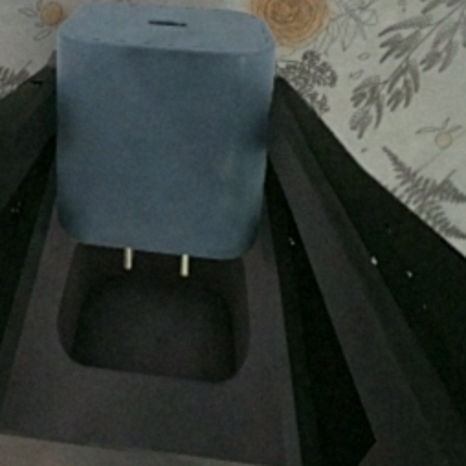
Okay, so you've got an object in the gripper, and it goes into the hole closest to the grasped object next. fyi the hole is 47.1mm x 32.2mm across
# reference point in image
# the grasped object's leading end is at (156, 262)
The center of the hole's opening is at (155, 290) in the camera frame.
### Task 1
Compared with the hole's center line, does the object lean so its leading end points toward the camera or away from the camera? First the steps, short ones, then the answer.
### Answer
Leading end at (156, 262)
50 mm back along its center line: (166, 56)
If it were straight, that would be at (161, 106)
The difference has a component of 58.7 px away from the camera
At about 3.78 px/mm, that's 58.7 / 3.78 = 15.5 mm
Its tail end leans asin(15.5 / 50) = 18° that way, so its leading end points toward the camera
=> toward

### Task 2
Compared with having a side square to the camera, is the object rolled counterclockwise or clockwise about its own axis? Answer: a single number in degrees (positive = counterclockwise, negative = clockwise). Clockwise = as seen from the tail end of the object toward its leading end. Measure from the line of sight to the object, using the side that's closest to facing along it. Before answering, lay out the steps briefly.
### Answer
Across its leading end, its midline runs from (126, 258) to (187, 266)
Square to the camera, that would run from (126, 260) to (187, 264)
So it's rolled about 4° clockwise
=> -4

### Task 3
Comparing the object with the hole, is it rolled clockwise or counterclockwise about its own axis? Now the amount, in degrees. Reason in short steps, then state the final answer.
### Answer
Across its leading end, its midline runs from (126, 258) to (187, 266)
Matched to the hole, that would run from (126, 259) to (187, 265)
So it's rolled about 1° clockwise
=> clockwise, 1°

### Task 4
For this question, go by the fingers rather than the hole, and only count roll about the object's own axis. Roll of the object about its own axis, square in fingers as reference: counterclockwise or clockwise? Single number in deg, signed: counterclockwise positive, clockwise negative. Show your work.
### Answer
Across its leading end, its midline runs from (126, 258) to (187, 266)
Square in the fingers, that would run from (126, 259) to (187, 265)
So it's rolled about 1° clockwise
=> -1

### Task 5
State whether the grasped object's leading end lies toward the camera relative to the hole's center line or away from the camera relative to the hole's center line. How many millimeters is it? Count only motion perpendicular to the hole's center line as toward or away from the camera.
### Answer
toward, 2.8 mm

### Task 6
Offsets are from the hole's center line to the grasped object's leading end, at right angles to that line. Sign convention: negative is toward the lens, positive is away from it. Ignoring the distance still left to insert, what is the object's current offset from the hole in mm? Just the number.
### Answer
-2.8

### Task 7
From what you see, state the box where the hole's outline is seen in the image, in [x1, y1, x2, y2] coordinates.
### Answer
[57, 220, 250, 382]

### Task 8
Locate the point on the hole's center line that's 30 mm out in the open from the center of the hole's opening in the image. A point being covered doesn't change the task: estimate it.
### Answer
(158, 222)

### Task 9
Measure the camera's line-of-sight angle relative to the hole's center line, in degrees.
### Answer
23°

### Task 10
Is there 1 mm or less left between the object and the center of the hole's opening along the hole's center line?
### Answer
no

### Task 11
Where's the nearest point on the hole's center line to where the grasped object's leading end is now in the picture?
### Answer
(157, 249)

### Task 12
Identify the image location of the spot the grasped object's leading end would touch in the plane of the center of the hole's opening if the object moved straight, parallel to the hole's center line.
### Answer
(155, 303)
